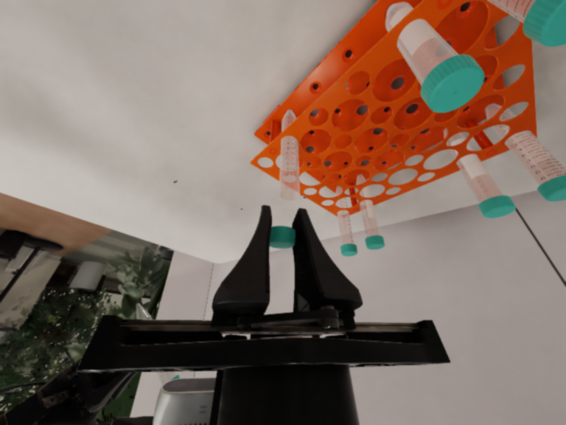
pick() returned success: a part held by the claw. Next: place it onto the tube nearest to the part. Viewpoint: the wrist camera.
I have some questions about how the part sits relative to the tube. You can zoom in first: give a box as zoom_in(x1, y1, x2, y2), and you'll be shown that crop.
zoom_in(230, 180, 330, 280)
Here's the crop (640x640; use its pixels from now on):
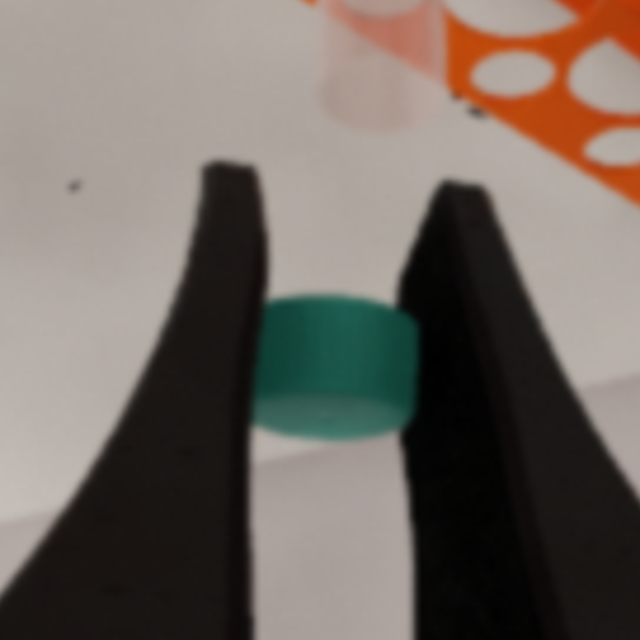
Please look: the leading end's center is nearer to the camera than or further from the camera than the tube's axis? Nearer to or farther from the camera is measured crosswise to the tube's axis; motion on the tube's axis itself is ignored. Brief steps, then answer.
Leading end at (328, 328), tube at (379, 96)
Gap along the axis ≈ 29.6 mm
Pushed straight on, it lands at (336, 120)
Its miss has a component of 24.6 px further from the camera
Scale that way ≈ 4.68 px/mm
Offset = 24.6 / 4.68 = 5.3 mm
Answer: further
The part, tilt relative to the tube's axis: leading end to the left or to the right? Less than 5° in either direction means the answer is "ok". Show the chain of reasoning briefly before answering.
Leading end at (328, 328)
10 mm back along its center line: (325, 412)
If it were straight, that would be at (325, 409)
The difference has a component of 0.3 px to the left
At about 8.86 px/mm, that's 0.3 / 8.86 = 0.0 mm
Its back end leans asin(0.0 / 10) = 0° that way
Answer: ok
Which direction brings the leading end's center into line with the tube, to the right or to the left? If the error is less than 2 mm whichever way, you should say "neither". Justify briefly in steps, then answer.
Leading end at (328, 328), tube at (379, 96)
Gap along the axis ≈ 29.6 mm
Pushed straight on, it lands at (336, 120)
Its miss has a component of 42.4 px to the left
Scale that way ≈ 7.89 px/mm
Offset = 42.4 / 7.89 = 5.4 mm
Answer: right
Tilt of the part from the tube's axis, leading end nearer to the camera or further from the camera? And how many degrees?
5° nearer
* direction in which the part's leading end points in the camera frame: [0.03, -0.90, 0.44]
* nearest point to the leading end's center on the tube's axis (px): (375, 309)
